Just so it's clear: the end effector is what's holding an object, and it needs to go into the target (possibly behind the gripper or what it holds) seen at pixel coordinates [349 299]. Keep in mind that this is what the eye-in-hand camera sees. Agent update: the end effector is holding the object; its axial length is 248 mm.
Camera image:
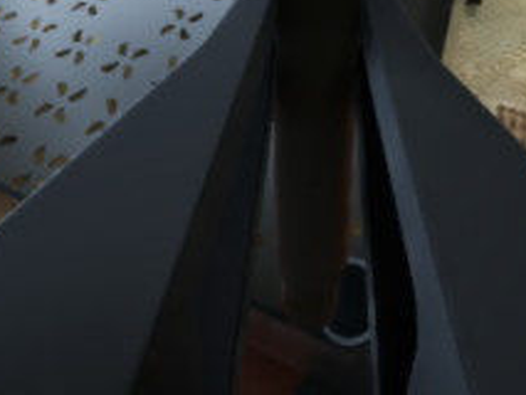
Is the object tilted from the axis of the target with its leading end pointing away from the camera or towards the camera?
Towards
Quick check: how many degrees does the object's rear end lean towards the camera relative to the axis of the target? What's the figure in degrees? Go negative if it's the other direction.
-3
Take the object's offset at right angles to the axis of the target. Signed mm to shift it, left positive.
-9 mm
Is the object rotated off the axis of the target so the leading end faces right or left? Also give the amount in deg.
11 degrees left
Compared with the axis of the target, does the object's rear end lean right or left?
Right
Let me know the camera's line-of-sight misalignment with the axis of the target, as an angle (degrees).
22
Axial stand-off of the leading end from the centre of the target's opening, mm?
7 mm
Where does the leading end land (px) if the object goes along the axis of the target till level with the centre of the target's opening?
(314, 311)
